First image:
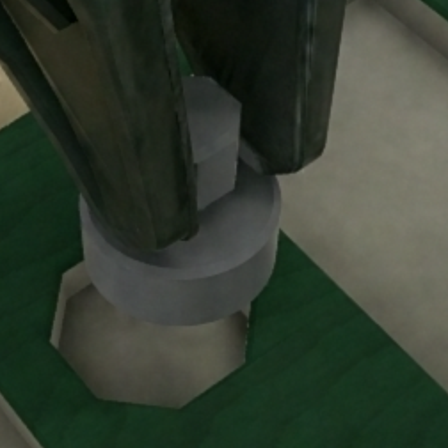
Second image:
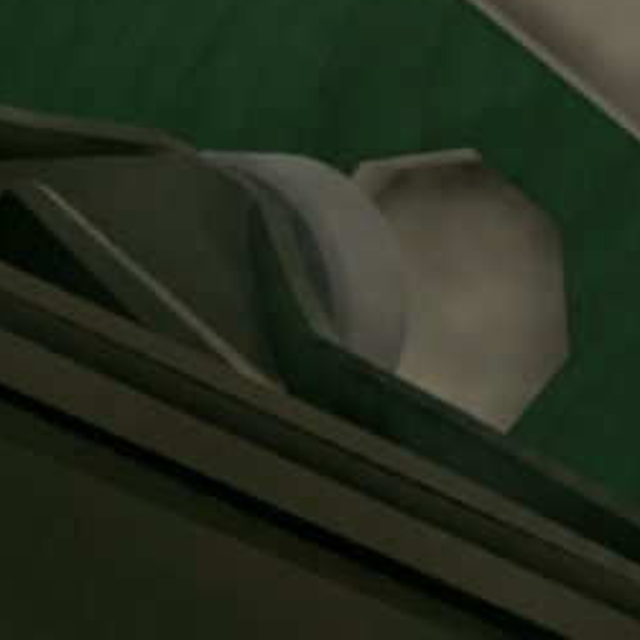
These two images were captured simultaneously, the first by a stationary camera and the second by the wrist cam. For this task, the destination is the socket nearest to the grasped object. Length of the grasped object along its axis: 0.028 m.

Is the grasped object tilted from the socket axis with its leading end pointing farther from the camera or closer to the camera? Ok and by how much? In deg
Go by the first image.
5° closer

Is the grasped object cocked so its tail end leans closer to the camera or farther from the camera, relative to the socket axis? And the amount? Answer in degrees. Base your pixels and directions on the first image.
5° farther
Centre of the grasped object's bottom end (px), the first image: (178, 251)
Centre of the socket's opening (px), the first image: (150, 314)
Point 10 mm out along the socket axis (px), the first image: (149, 280)
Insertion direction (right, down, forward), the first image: [0.12, 0.51, 0.85]
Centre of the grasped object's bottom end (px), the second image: (283, 300)
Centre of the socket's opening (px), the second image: (419, 302)
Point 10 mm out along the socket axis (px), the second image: (369, 298)
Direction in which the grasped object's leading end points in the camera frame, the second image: [0.55, 0.04, 0.83]
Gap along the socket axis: 18.5 mm
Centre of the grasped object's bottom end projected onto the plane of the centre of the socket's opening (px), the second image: (382, 307)
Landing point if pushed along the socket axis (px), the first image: (178, 315)

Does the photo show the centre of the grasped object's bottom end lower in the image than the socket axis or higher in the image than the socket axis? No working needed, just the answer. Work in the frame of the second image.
Lower
